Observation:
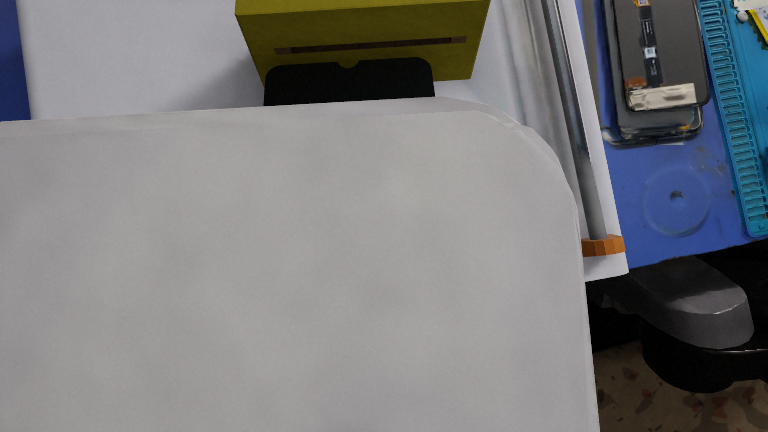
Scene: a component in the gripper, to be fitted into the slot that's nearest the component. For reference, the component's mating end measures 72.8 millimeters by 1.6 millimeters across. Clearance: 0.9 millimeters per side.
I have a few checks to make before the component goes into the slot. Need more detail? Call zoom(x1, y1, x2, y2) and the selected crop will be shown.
zoom(80, 0, 490, 410)
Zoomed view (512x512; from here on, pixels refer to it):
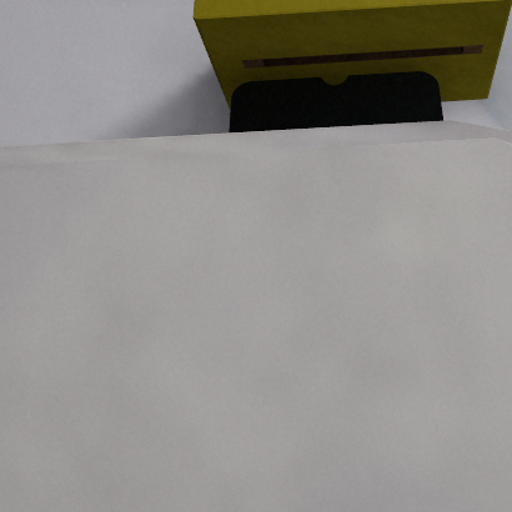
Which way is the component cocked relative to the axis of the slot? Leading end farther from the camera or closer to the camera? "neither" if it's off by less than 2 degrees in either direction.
neither
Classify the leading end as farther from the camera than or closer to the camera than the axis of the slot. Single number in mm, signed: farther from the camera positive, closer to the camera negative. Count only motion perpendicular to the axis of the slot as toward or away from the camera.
-4
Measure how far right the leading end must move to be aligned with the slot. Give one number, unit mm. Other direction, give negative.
11
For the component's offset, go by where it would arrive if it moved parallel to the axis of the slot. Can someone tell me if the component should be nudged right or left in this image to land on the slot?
It should be nudged right.
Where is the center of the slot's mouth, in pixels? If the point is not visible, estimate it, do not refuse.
(363, 56)
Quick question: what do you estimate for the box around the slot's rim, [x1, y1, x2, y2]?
[262, 46, 463, 66]
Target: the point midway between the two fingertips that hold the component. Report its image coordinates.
(345, 379)
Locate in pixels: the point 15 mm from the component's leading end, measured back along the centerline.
(335, 111)
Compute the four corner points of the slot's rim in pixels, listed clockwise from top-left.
(262, 59), (463, 46), (462, 53), (264, 66)
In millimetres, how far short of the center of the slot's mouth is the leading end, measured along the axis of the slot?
13 mm
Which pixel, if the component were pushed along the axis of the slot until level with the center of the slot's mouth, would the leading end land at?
(333, 50)
